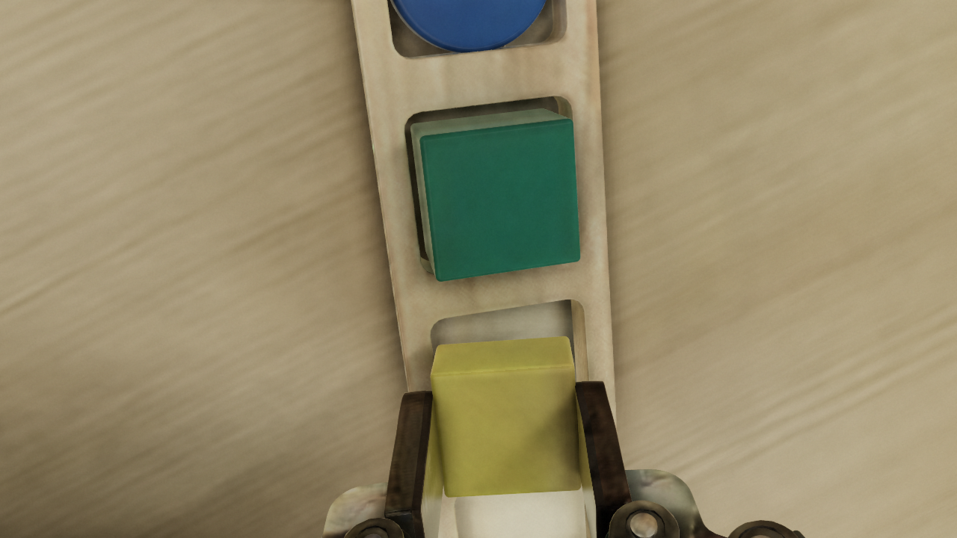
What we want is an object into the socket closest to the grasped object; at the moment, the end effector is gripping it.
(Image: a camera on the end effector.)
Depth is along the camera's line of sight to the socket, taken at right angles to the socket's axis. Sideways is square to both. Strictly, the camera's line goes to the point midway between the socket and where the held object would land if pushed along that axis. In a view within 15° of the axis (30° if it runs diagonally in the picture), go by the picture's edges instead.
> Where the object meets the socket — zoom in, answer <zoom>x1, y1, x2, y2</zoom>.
<zoom>300, 158, 680, 538</zoom>
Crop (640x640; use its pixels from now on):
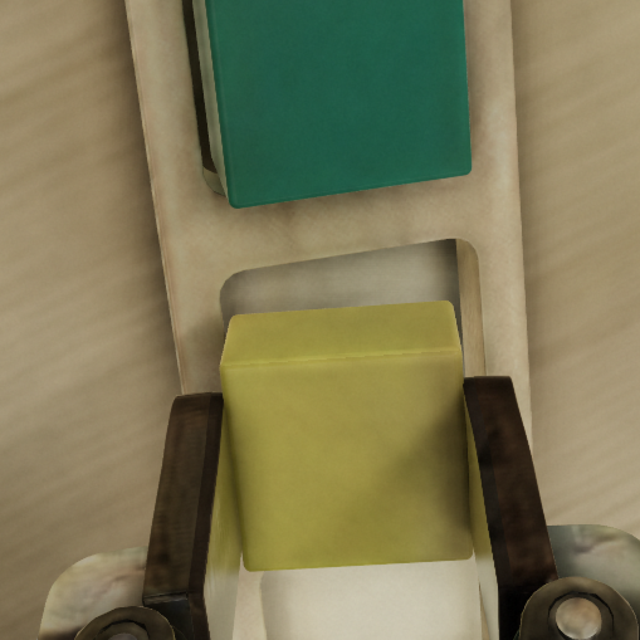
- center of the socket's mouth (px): (360, 371)
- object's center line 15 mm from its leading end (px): (349, 458)
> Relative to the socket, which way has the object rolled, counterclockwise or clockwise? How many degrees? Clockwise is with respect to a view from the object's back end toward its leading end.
clockwise, 1 degree
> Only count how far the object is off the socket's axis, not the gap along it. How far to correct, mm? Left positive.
-3.7 mm
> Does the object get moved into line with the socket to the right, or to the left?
right
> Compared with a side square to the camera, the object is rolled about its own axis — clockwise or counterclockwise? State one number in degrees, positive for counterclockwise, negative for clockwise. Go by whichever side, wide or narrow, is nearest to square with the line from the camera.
5
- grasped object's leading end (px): (349, 406)
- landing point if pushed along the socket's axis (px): (335, 375)
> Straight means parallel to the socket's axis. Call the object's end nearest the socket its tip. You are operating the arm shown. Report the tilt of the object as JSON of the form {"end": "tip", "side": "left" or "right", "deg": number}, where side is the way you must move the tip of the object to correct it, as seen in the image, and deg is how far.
{"end": "tip", "side": "left", "deg": 11}
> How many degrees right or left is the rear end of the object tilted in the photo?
11° left.
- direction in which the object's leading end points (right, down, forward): [0.04, -0.31, 0.95]
